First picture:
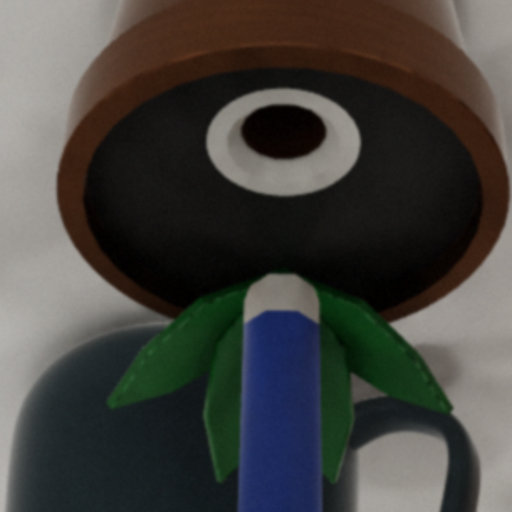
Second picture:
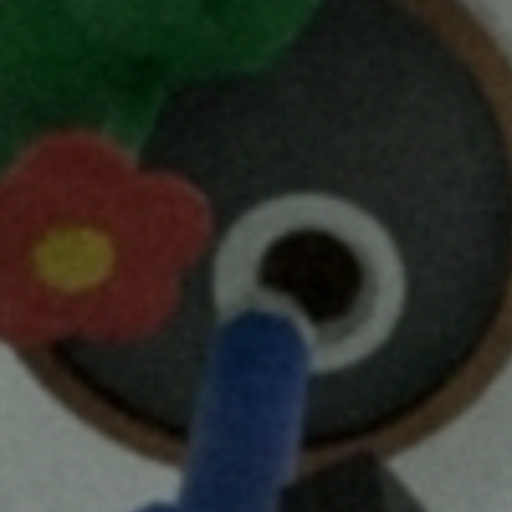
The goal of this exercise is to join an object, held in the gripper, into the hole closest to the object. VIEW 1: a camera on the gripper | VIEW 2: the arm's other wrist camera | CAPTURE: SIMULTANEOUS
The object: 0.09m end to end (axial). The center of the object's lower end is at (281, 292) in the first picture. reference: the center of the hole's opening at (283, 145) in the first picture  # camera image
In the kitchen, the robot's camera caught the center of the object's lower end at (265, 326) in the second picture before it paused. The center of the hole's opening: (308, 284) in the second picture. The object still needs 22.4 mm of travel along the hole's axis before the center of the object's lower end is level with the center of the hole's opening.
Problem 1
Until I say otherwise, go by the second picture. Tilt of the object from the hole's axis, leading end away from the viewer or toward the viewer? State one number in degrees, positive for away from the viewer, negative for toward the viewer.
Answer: -3

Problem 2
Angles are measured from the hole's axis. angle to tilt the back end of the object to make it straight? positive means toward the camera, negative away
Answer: +3°

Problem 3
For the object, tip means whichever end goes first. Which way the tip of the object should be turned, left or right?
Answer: It should be turned to the right.

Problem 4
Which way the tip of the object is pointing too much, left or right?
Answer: It points too much to the left.

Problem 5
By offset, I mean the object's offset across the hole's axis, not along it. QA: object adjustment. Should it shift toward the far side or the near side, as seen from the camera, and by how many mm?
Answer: Far side, 3.4 mm

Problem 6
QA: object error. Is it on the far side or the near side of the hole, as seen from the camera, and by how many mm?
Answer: Near side, 3.4 mm

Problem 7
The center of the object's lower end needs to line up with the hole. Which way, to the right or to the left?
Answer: right
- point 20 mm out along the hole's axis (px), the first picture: (280, 256)
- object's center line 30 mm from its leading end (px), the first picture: (280, 484)
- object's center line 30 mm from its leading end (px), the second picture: (239, 465)
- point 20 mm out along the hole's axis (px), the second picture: (293, 353)
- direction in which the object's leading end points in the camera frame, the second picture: [0.08, -0.45, 0.89]
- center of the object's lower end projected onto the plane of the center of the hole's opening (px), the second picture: (284, 250)
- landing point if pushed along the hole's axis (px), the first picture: (284, 168)

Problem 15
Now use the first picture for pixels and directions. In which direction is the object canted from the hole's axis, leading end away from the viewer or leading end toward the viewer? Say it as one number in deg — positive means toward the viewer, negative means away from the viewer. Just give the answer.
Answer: -3

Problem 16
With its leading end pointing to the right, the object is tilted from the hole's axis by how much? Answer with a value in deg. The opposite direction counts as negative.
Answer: -1
